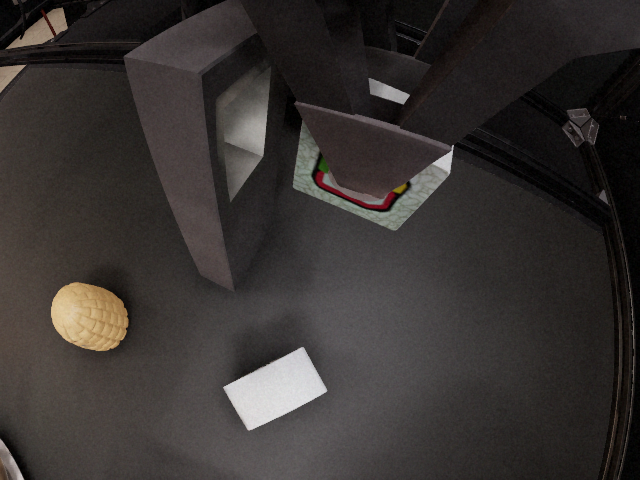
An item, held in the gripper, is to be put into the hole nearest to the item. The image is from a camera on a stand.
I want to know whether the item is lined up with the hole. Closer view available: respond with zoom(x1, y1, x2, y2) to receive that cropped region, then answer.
zoom(180, 0, 470, 290)
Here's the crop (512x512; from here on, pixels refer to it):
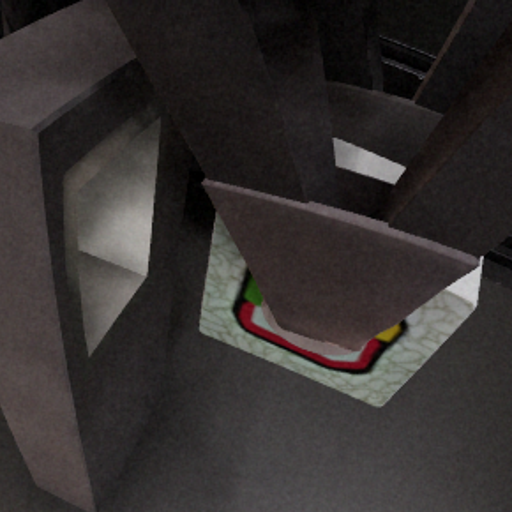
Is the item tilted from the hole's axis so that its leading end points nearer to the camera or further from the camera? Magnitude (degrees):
nearer, 1°
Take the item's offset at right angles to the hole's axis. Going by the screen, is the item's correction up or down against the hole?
The correction is down on the screen.
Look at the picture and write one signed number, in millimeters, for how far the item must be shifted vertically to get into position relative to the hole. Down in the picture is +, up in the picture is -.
+8.7 mm
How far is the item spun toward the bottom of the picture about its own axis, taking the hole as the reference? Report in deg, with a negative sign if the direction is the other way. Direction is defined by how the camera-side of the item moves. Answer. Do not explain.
7
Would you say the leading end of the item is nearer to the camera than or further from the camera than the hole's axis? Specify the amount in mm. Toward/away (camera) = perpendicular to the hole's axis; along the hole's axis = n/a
further, 6.2 mm
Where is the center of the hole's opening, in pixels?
(119, 243)
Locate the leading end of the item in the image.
(230, 229)
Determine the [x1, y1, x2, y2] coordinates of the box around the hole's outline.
[73, 114, 162, 360]
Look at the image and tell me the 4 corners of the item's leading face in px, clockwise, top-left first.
(272, 112), (238, 252), (196, 331), (218, 192)
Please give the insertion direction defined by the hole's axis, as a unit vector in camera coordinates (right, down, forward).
[-0.91, -0.41, 0.01]
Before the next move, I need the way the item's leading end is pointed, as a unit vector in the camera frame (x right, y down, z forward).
[-0.92, -0.39, -0.01]
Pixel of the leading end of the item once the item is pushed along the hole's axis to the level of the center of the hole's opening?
(151, 199)
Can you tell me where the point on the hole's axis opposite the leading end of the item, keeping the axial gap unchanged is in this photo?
(202, 276)
